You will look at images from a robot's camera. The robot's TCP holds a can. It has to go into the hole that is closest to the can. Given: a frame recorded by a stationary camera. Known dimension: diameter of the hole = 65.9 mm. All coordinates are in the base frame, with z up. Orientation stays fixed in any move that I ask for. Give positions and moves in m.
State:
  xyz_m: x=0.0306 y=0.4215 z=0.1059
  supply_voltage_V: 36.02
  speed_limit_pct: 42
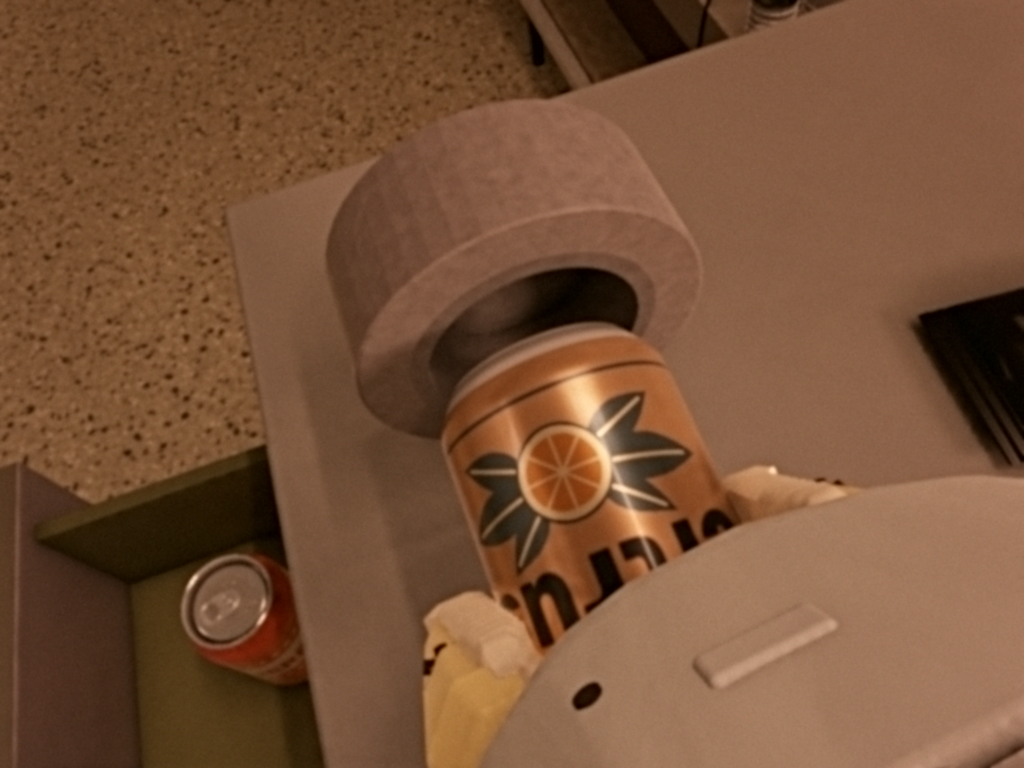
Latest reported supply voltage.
36.02 V

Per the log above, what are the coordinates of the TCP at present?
x=0.0306 y=0.4215 z=0.1059
